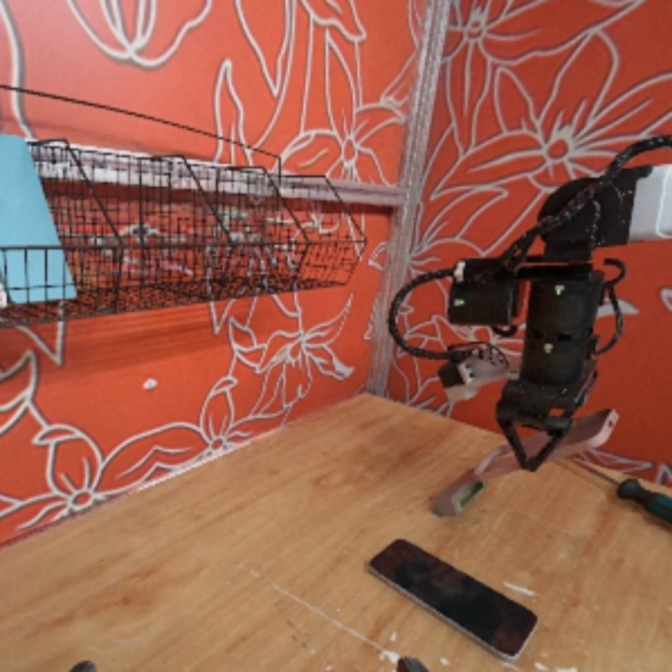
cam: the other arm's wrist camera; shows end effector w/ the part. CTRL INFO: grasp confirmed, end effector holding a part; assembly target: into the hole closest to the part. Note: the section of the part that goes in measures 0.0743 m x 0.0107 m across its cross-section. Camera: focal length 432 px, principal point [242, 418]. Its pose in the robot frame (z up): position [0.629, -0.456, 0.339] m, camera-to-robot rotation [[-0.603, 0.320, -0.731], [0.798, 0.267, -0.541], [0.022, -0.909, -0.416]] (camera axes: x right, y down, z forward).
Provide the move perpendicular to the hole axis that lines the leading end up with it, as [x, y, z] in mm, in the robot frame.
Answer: [24.2, 10.4, -25.1]

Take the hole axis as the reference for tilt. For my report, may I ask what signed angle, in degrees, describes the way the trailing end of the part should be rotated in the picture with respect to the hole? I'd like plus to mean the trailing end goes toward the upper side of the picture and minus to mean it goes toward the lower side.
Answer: -12°

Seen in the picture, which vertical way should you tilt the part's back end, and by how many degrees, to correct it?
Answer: Down, 12°

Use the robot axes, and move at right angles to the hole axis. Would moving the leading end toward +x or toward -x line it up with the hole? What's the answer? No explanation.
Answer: +x

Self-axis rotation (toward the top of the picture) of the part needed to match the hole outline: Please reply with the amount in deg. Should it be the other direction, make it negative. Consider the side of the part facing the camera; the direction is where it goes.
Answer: 10

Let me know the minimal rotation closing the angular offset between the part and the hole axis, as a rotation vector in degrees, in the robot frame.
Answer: [-15, -1, 6]

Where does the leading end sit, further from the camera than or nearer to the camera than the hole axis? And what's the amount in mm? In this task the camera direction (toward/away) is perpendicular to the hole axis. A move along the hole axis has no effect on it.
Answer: Unclear from this view: somewhere between 3.0 mm further and 29.0 mm further. I'd look again from closer, or from another side.

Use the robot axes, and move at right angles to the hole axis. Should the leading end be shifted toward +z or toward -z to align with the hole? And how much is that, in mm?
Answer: Unclear from this view: somewhere between 33.0 mm -z and 19.0 mm -z. A closer look or another angle would help.

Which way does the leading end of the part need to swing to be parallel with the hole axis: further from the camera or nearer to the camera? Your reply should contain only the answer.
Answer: nearer

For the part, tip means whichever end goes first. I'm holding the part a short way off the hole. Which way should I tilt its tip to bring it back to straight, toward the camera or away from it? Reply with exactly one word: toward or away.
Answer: toward
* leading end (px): [482, 465]
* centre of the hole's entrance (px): [471, 493]
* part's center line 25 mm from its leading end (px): [499, 460]
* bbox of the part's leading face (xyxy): [470, 451, 493, 481]

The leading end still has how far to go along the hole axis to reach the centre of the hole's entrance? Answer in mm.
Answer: Hard to tell from this far: about 0 to 55 mm. A closer look would help.
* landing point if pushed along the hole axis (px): [471, 466]
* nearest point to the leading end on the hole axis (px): [482, 492]
